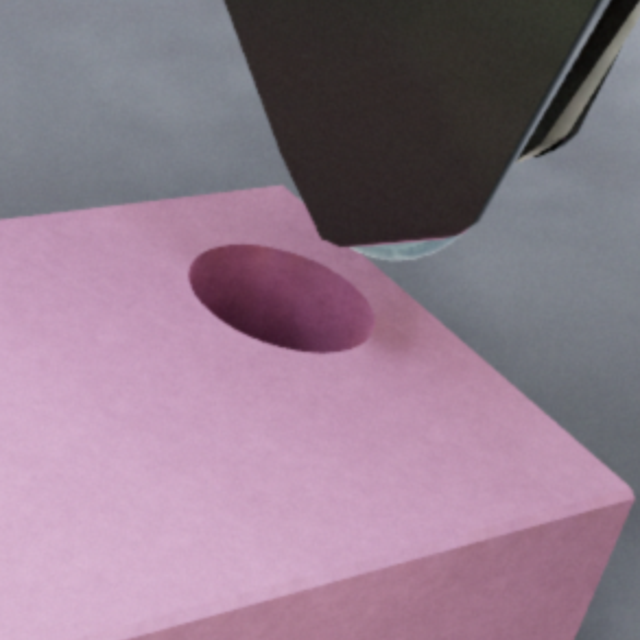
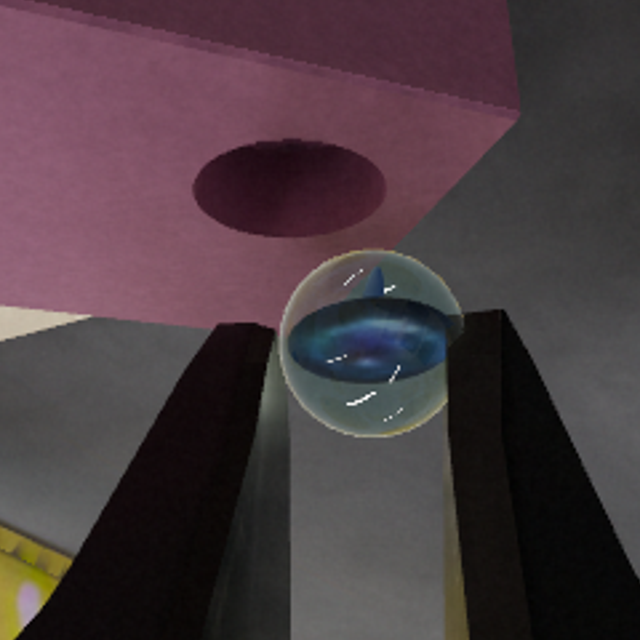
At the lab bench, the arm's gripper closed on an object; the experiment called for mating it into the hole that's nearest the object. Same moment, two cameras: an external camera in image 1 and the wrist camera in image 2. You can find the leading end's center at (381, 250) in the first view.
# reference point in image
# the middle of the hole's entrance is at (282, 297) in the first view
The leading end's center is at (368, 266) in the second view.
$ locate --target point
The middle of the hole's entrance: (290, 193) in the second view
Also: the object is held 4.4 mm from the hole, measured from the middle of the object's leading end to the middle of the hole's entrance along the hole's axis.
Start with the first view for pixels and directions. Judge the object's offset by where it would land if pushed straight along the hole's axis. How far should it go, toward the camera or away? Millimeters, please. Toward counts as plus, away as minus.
+4.1 mm

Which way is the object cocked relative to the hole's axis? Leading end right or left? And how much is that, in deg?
Right, 9 deg

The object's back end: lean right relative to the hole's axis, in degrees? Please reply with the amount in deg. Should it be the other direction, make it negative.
-9

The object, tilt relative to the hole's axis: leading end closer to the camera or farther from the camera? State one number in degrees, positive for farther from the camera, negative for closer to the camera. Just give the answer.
-3
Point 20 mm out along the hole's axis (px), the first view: (365, 67)
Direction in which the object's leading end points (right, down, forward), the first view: [-0.20, 0.93, 0.32]
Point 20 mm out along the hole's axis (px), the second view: (296, 450)
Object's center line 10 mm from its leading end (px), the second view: (375, 379)
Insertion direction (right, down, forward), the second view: [-0.05, -0.92, 0.38]
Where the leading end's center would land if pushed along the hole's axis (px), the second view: (365, 217)
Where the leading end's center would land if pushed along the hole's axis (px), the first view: (363, 298)

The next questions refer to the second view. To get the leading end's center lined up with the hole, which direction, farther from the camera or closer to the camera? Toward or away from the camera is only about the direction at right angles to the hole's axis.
Closer

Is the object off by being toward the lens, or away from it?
Away from the lens, 4.2 mm.
